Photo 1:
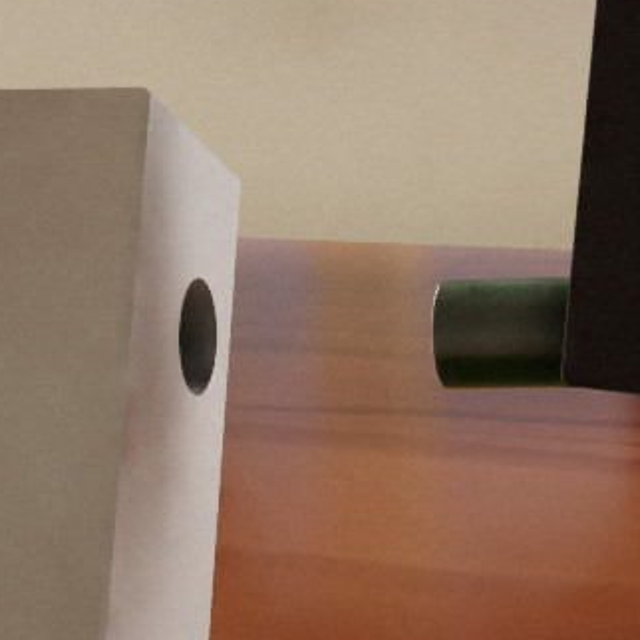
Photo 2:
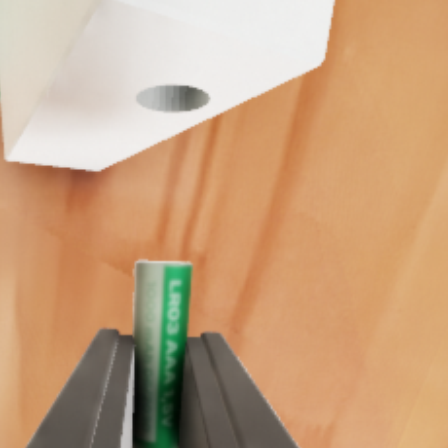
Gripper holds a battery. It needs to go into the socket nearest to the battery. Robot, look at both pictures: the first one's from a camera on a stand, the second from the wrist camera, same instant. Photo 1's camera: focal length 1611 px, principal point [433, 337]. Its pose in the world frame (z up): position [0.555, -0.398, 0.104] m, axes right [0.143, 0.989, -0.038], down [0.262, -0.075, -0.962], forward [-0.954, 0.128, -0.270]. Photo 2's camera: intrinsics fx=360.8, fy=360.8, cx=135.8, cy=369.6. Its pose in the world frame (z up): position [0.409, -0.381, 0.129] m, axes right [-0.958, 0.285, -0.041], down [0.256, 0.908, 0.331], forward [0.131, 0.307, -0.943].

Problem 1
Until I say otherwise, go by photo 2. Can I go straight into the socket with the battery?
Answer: Yes. It's lined up and straight, so push it straight in.
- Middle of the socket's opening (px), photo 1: [198, 336]
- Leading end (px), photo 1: [440, 334]
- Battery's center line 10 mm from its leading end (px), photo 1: [545, 332]
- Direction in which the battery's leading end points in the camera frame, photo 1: [-0.98, 0.02, 0.18]
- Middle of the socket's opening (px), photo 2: [172, 99]
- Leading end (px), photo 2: [163, 261]
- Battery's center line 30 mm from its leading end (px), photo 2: [156, 416]
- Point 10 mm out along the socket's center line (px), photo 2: [168, 172]
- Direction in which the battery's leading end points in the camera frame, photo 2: [0.03, -0.95, -0.30]
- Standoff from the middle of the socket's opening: 24 mm
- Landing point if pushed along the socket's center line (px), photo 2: [172, 98]
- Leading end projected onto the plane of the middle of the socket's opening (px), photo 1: [198, 332]
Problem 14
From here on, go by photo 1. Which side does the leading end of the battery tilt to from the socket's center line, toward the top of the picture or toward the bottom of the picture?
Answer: Down
